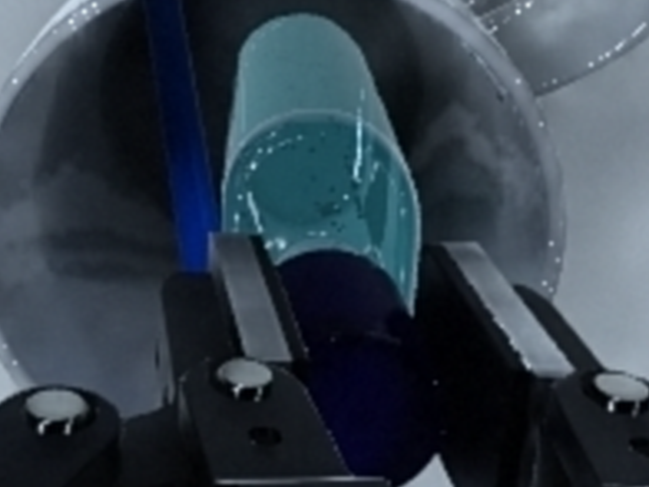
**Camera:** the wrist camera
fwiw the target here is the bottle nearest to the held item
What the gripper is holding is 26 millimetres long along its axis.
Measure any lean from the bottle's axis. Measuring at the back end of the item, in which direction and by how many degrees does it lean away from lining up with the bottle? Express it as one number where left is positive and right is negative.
-4°
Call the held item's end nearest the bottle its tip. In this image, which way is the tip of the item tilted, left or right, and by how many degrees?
Left, 4 degrees
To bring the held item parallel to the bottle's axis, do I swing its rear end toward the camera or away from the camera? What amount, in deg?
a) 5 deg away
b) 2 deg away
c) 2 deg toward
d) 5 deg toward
c
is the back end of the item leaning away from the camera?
yes
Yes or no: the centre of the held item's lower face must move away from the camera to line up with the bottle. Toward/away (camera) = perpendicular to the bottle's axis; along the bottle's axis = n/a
yes
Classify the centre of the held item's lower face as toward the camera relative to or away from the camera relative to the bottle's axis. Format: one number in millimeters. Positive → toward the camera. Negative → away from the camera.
2.9
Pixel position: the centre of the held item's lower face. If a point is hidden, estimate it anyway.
(324, 321)
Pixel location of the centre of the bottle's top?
(321, 284)
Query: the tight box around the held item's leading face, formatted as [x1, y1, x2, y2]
[243, 247, 405, 391]
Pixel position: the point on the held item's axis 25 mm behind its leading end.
(350, 416)
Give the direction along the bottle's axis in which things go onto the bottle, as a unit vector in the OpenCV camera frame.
[0.14, -0.31, 0.94]
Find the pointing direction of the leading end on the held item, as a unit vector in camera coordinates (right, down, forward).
[0.06, -0.34, 0.94]
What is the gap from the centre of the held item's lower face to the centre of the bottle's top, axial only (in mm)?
19.3 mm
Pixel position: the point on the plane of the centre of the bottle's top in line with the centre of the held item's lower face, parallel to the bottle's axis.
(318, 267)
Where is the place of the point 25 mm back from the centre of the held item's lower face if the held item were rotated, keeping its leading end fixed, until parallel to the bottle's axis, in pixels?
(333, 411)
